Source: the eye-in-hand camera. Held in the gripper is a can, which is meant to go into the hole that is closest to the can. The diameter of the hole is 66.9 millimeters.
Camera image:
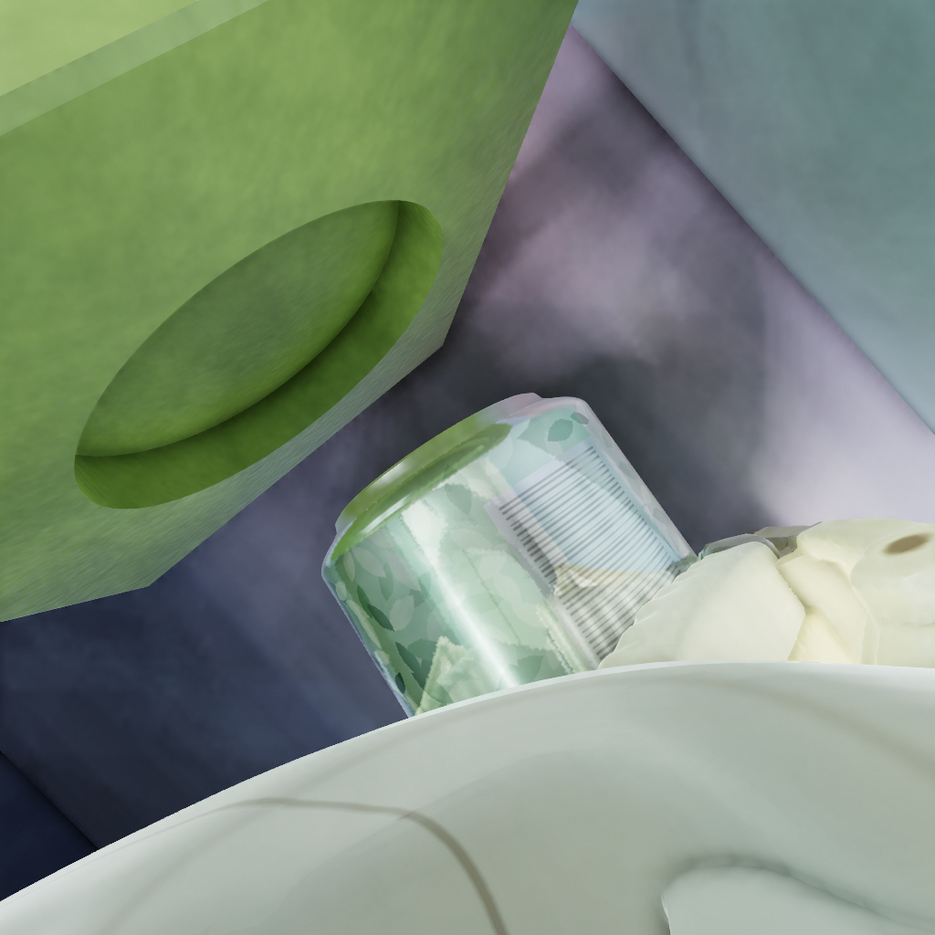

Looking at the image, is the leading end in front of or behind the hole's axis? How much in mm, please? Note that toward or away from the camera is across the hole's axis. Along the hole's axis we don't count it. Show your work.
Leading end at (438, 461), hole at (295, 372)
Gap along the axis ≈ 26.8 mm
Pushed straight in, it lands at (355, 370)
Its miss has a component of 36.4 px away from the viewer
Scale that way ≈ 1.63 px/mm
Offset = 36.4 / 1.63 = 22.3 mm
Answer: Behind, 22.3 mm
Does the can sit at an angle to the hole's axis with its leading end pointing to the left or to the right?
Right
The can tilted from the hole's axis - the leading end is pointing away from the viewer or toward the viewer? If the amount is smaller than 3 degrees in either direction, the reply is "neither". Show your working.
If it were straight, the can would be seen about 89° from end-on
It's seen about 81° from end-on
Its rear end leans 89 - 81 = 8° toward the viewer, so its leading end points away from the viewer
Answer: Away
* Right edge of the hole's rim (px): (443, 246)
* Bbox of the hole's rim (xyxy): [74, 200, 442, 508]
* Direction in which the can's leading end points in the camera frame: [-0.55, -0.83, 0.11]
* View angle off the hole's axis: 71 degrees
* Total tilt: 12 degrees
